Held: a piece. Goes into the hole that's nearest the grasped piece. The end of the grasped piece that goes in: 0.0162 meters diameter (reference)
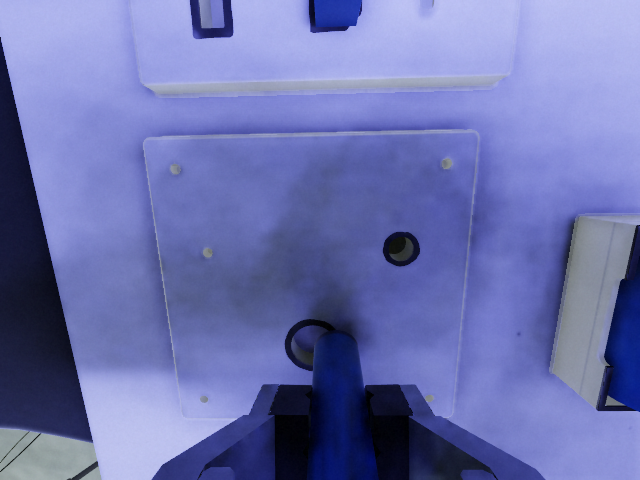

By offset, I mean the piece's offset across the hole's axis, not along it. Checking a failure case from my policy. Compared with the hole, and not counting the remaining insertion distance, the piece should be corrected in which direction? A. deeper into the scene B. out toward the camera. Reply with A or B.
A
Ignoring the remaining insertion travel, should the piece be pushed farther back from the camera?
Yes.
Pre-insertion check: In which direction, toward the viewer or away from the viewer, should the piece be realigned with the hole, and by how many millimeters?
Away from the viewer, 1.2 mm
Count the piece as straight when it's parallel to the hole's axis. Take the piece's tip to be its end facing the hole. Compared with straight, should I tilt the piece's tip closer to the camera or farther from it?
Farther from the camera.
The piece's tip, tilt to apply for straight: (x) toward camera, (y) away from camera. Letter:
y
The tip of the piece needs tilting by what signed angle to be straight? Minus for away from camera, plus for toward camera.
-7°
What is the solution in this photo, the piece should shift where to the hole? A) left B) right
A
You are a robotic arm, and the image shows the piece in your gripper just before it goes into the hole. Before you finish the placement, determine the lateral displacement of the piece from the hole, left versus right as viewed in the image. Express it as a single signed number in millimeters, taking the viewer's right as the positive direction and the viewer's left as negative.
+8.5 mm
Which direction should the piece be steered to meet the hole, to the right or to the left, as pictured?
It should be steered to the left.
